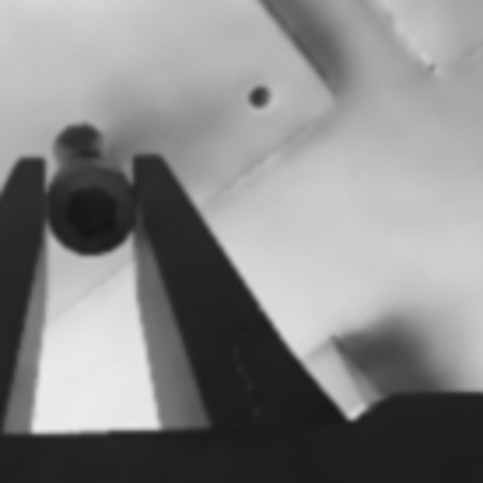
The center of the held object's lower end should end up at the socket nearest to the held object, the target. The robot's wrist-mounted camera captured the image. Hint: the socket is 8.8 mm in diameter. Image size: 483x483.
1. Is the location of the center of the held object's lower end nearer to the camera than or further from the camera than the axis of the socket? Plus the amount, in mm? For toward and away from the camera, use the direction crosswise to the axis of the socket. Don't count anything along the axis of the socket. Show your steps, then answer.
Leading end at (85, 173), socket at (80, 148)
Gap along the axis ≈ 3.5 mm
Pushed straight in, it lands at (83, 164)
Its miss has a component of 16.0 px further from the camera
Scale that way ≈ 5.32 px/mm
Offset = 16.0 / 5.32 = 3.0 mm
So: Further, 3.0 mm
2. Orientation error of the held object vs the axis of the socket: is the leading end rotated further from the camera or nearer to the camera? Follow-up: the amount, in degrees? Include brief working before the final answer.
If it were straight, the held object would be seen about 27° from end-on
It's seen about 11° from end-on
Its back end leans 27 - 11 = 16° nearer to the camera, so its leading end points further from the camera
So: Further, 16°
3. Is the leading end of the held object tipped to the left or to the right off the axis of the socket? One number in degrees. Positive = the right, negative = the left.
1
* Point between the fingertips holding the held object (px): (88, 178)
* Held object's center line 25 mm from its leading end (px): (91, 206)
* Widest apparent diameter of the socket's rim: 52 px
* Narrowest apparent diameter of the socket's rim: 47 px
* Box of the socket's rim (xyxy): [54, 124, 106, 172]
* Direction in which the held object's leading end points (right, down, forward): [-0.04, -0.05, 1.00]
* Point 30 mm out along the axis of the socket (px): (99, 238)
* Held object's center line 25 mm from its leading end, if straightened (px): (102, 251)
